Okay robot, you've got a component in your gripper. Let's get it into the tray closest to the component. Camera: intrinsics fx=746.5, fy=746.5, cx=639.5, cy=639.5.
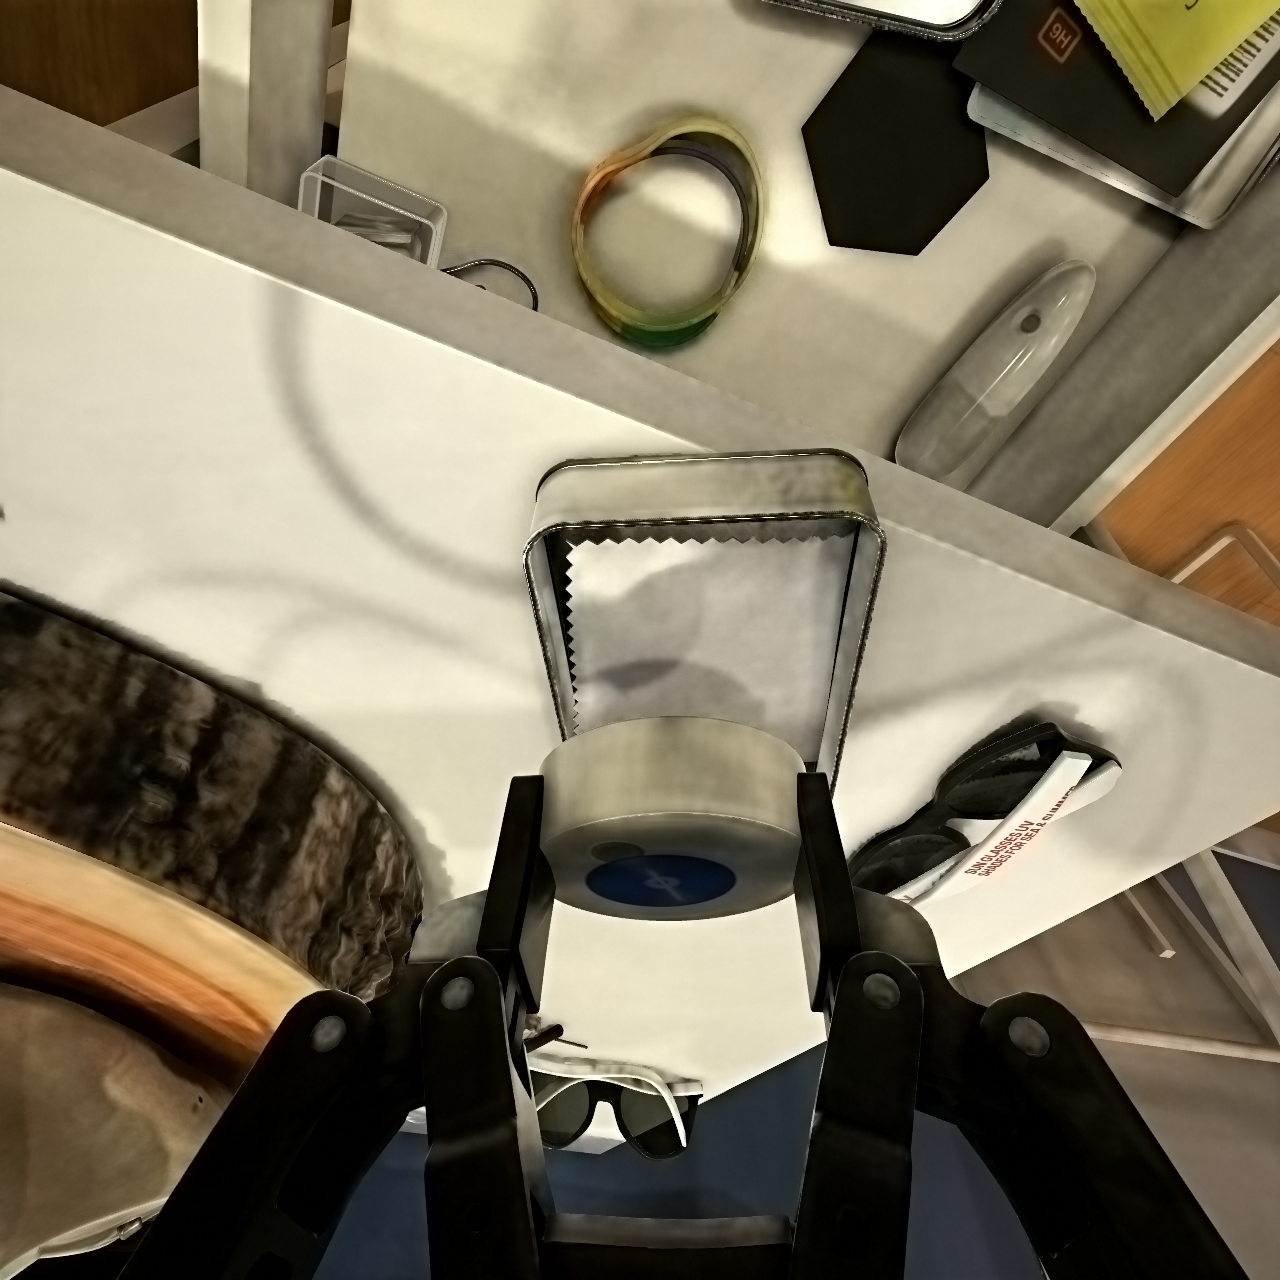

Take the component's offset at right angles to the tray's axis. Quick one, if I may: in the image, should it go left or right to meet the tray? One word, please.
right
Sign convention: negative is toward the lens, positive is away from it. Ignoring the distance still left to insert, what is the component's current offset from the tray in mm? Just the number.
-34.7
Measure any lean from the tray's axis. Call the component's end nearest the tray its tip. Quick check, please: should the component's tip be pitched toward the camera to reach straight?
No
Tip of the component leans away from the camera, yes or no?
No
